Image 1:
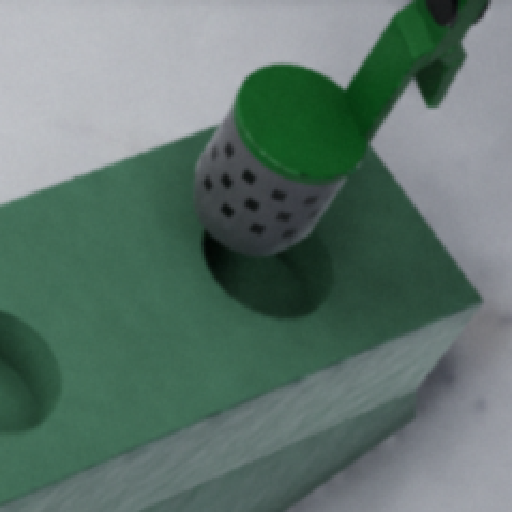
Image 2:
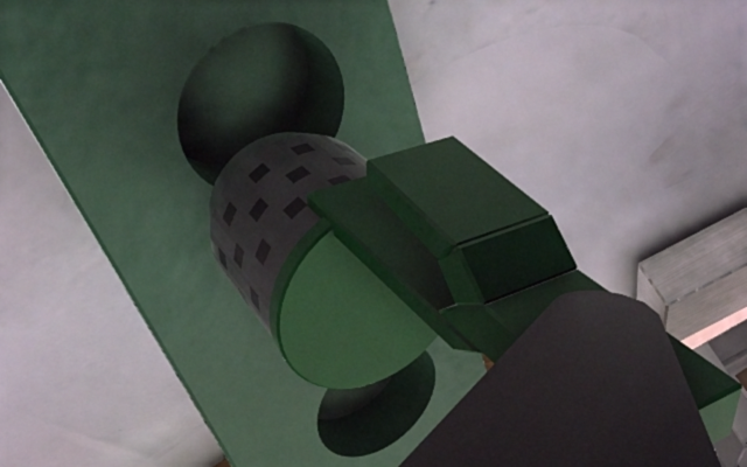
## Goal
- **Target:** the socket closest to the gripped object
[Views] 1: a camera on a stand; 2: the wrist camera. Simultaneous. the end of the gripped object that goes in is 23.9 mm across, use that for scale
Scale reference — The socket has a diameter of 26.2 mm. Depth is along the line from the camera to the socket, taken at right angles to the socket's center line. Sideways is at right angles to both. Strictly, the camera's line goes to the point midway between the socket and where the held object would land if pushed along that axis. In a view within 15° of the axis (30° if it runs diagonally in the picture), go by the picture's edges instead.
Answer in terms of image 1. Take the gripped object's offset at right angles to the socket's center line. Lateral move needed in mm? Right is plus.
8.4 mm
